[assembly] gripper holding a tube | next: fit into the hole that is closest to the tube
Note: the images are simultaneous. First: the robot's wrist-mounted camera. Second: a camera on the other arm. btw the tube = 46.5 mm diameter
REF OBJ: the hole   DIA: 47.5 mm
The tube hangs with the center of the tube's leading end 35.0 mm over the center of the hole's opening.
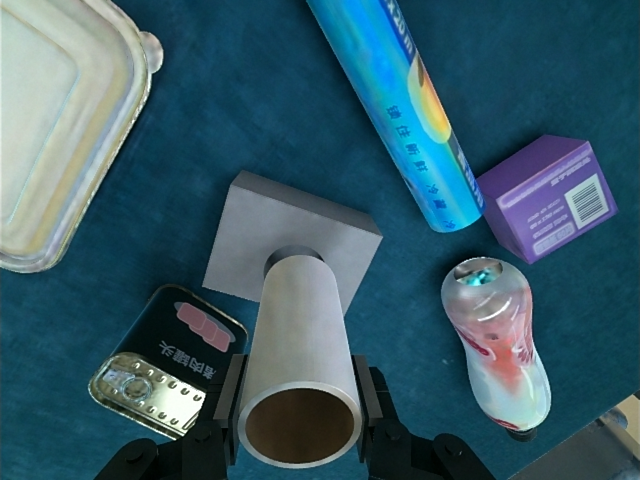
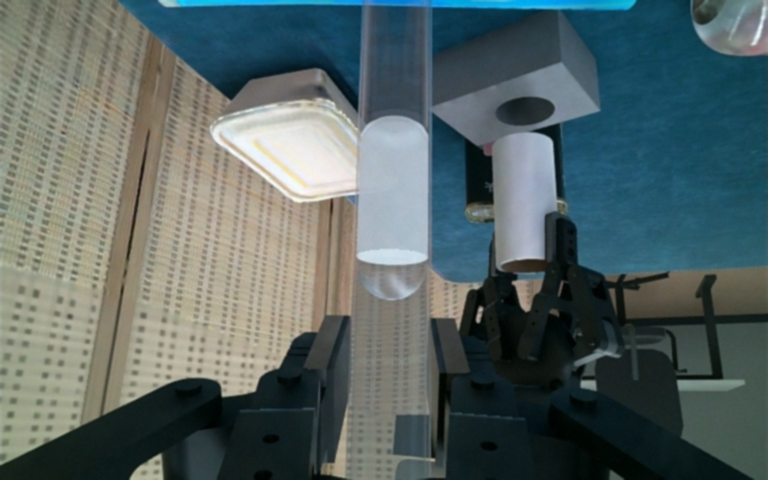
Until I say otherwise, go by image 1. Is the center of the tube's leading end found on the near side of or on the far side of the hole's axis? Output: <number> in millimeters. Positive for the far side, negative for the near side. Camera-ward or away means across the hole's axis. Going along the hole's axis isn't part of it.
-9.4

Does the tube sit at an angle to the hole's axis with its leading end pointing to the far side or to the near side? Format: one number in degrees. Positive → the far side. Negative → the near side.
0
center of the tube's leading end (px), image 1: (300,287)
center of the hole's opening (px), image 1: (295,273)
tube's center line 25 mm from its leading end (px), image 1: (300,311)
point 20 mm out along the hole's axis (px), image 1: (294,287)
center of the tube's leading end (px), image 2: (522,146)
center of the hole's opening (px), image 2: (524,111)
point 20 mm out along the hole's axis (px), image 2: (526,134)
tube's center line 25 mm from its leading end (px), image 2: (523,176)
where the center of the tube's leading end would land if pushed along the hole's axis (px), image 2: (520,106)
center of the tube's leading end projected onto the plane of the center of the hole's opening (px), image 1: (300,262)

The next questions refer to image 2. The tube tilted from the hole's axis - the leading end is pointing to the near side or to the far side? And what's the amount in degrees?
0°
